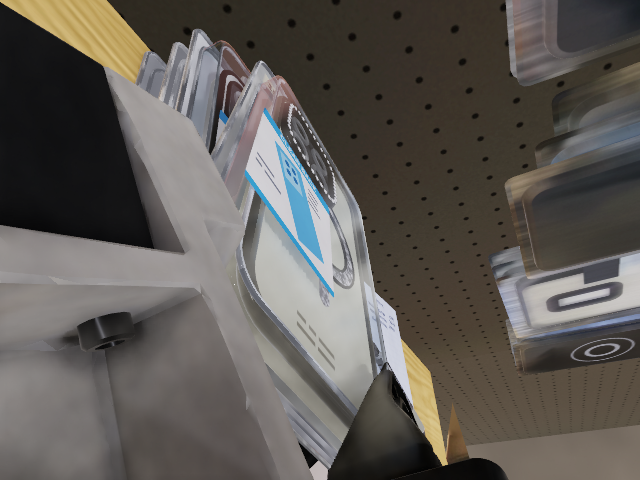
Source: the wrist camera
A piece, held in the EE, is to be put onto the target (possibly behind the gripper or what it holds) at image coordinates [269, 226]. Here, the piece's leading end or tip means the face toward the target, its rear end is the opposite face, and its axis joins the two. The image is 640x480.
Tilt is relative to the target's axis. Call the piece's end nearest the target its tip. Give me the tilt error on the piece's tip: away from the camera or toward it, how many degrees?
Toward the camera, 5°
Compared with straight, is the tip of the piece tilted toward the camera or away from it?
The tip is tilted 5° toward the camera.
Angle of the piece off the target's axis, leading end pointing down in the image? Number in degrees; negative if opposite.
7
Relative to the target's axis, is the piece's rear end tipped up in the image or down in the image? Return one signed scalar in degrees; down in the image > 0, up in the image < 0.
-7
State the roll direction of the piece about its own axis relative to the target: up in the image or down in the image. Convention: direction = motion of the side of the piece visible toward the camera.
up
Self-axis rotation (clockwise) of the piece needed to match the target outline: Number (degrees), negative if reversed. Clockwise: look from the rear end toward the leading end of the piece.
-19
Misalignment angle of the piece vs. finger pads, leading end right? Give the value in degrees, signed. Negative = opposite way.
-90
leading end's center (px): (301, 217)
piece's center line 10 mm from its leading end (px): (321, 208)
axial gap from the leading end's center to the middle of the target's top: 16 mm
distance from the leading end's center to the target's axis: 1 mm
